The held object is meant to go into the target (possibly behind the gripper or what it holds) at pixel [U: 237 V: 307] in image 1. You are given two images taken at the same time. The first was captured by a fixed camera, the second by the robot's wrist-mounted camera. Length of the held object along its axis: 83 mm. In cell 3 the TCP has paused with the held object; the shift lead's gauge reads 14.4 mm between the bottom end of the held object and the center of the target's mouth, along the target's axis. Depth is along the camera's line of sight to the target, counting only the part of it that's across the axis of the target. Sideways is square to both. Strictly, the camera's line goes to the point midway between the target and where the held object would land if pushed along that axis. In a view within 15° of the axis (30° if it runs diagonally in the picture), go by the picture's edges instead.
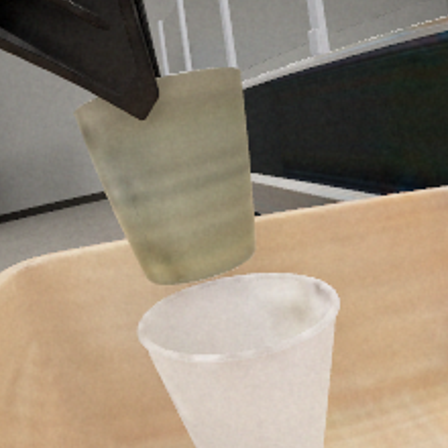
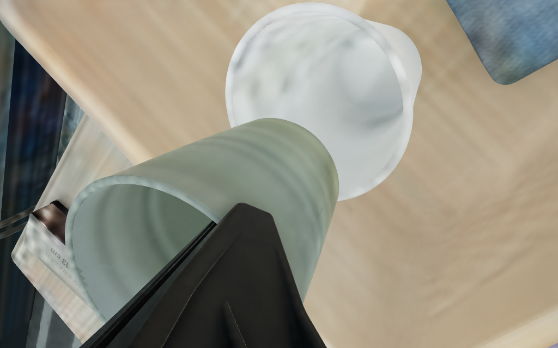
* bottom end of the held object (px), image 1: (201, 265)
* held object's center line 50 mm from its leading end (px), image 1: (174, 161)
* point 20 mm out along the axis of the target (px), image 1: (229, 263)
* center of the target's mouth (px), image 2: (308, 110)
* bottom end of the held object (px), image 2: (282, 174)
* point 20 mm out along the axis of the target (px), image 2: (288, 121)
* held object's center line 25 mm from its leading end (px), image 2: (255, 201)
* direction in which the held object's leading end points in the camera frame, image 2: [0.42, -0.43, 0.80]
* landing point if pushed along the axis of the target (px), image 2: (296, 163)
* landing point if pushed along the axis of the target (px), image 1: (207, 293)

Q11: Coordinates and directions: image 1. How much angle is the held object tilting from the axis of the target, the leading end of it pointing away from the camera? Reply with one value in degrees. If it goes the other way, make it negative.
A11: -1

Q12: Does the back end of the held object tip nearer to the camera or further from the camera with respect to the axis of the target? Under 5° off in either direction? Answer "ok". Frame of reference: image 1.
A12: ok

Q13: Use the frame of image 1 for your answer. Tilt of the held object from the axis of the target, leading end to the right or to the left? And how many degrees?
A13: right, 5°

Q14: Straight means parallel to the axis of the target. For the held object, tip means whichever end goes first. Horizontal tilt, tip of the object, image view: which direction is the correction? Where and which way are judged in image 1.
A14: Left

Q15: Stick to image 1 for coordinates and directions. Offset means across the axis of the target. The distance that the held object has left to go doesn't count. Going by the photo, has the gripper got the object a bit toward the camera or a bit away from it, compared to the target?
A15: A bit away from the camera, 23.6 mm.

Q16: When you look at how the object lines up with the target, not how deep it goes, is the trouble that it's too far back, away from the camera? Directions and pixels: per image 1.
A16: Yes
